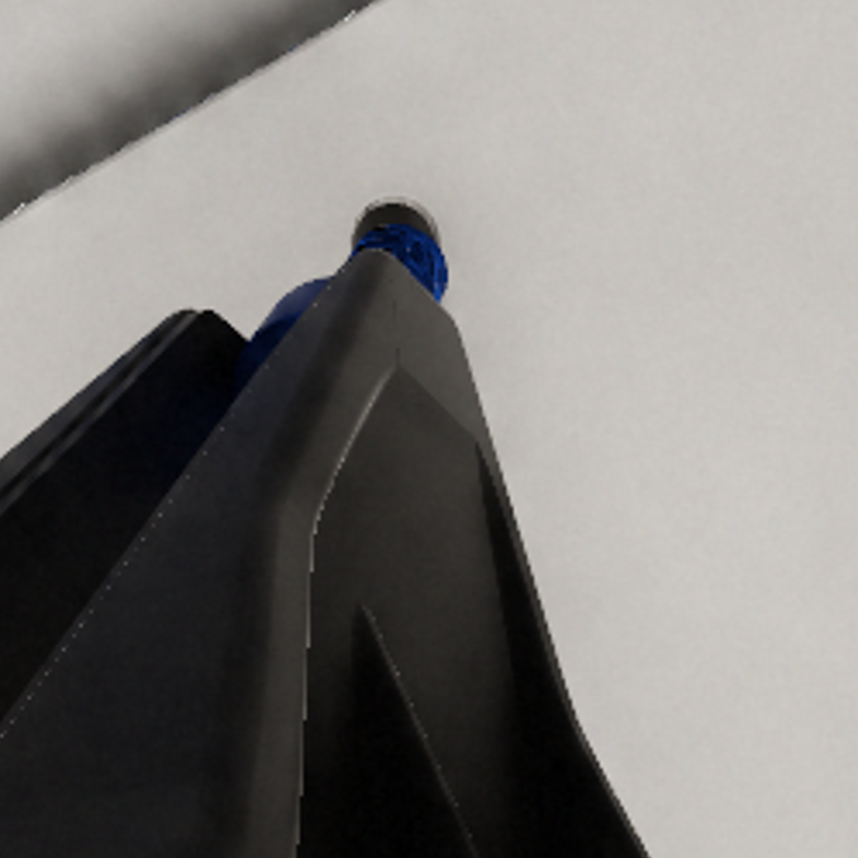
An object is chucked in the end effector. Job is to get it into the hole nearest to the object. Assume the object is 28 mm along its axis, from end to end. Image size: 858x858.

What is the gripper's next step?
Tilt the object's rear end 12 degrees right and 19 degrees up in the image, pivoting on its bottom. Shift the object 3.3 mm up in the image. Then slide it straight in.
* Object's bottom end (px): [399, 270]
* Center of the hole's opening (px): [395, 240]
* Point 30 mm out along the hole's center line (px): [399, 231]

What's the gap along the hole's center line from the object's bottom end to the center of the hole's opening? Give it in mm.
Hard to tell when looking along the axis: roughly 25 to 44 mm. A side view would help.
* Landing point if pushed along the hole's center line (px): [394, 274]
